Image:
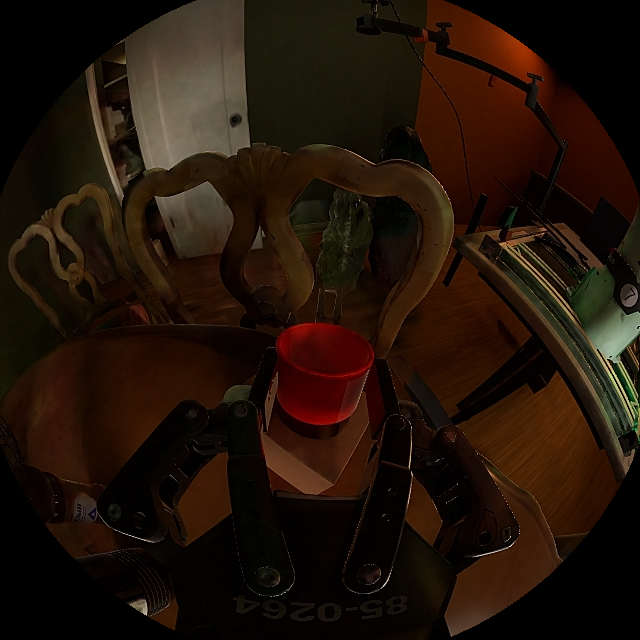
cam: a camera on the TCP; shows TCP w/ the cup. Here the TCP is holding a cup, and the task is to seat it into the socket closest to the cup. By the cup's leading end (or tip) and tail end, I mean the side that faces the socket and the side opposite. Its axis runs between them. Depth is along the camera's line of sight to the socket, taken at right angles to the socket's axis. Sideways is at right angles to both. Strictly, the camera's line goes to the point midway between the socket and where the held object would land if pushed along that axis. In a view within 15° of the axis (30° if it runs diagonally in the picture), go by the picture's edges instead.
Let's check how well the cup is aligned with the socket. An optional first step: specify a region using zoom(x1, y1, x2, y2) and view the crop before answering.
zoom(230, 320, 390, 480)
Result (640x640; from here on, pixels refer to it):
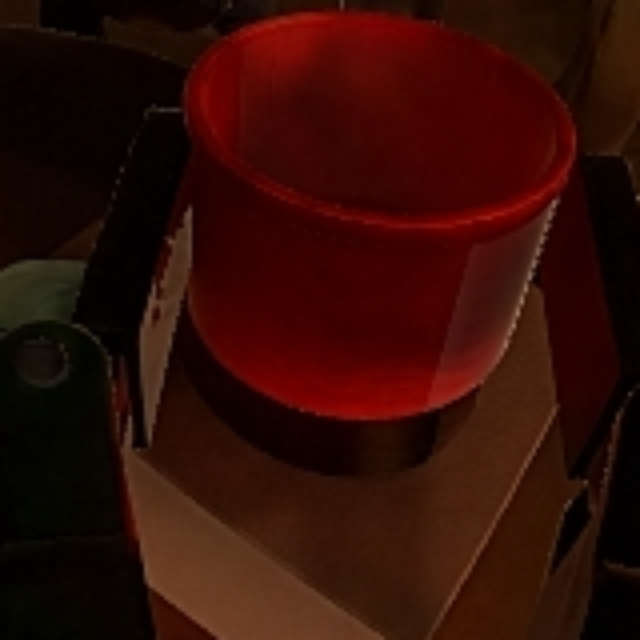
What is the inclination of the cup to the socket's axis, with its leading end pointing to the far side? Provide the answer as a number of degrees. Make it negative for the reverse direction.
-3
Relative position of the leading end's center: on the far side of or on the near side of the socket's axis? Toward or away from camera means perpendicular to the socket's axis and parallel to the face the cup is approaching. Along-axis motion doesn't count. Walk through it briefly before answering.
Leading end at [350, 296], socket at [331, 331]
Gap along the axis ≈ 7.8 mm
Pushed straight in, it lands at [333, 324]
Its miss has a component of 6.8 px to the far side
Scale that way ≈ 4.91 px/mm
Offset = 6.8 / 4.91 = 1.4 mm
Final answer: far side
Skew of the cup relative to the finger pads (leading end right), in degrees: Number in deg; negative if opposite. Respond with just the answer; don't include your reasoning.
0
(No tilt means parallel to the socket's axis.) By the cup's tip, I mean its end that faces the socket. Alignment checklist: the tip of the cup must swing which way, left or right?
left
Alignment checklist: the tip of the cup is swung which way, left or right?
right
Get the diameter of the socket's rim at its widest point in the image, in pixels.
325 px
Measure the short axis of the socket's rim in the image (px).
251 px
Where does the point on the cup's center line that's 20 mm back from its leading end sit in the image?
[367, 193]
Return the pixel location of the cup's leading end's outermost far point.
[406, 210]
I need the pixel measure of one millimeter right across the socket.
6.4
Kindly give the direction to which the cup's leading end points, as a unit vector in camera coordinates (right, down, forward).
[-0.12, 0.89, 0.43]
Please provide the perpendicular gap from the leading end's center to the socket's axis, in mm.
1.4 mm
